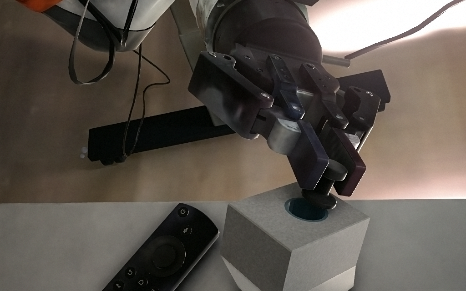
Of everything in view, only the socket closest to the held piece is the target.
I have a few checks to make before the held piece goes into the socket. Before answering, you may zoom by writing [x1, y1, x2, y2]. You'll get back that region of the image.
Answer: [260, 150, 360, 250]
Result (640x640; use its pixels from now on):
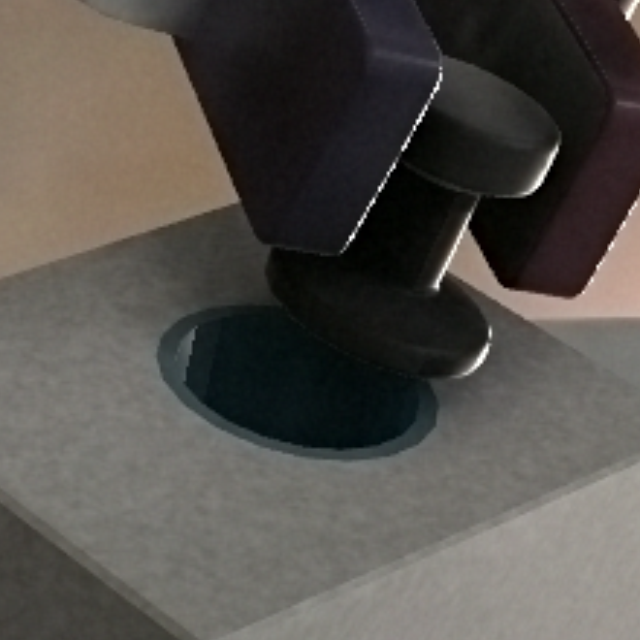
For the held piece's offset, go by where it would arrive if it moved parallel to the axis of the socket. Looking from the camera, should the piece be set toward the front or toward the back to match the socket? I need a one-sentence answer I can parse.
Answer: It should be set toward the front.
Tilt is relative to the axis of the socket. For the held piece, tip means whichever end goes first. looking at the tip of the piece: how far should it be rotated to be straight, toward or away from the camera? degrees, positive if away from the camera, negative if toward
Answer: +5.6°
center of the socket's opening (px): (297, 379)
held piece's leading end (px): (369, 317)
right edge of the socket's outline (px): (419, 411)
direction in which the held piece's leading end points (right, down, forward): [-0.33, 0.87, 0.36]
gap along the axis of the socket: 4.0 mm
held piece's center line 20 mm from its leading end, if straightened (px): (420, 111)
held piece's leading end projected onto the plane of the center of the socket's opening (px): (359, 357)
